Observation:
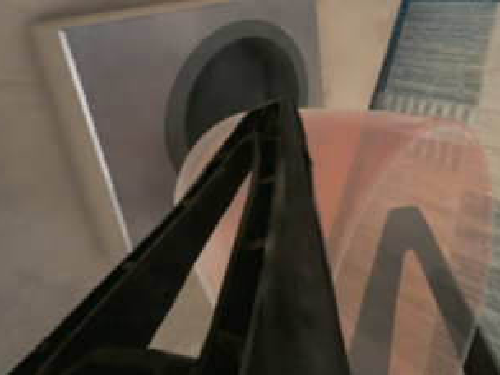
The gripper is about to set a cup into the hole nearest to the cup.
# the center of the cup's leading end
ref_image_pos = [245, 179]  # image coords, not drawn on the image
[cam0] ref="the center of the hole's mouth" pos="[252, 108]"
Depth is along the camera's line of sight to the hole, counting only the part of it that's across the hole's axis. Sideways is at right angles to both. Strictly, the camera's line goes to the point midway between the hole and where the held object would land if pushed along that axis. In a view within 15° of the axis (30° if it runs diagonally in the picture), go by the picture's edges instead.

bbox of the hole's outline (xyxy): [184, 36, 299, 181]
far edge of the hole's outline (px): [292, 128]
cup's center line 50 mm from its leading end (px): [320, 222]
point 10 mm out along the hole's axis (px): [266, 112]
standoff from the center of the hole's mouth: 16 mm
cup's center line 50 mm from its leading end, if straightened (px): [338, 222]
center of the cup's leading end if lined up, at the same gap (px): [275, 115]
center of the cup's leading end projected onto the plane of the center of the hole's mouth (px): [222, 168]
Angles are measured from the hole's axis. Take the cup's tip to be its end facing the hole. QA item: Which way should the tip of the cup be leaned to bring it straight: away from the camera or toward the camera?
The tip should be leaned 12° toward the camera.
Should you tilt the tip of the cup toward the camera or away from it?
toward
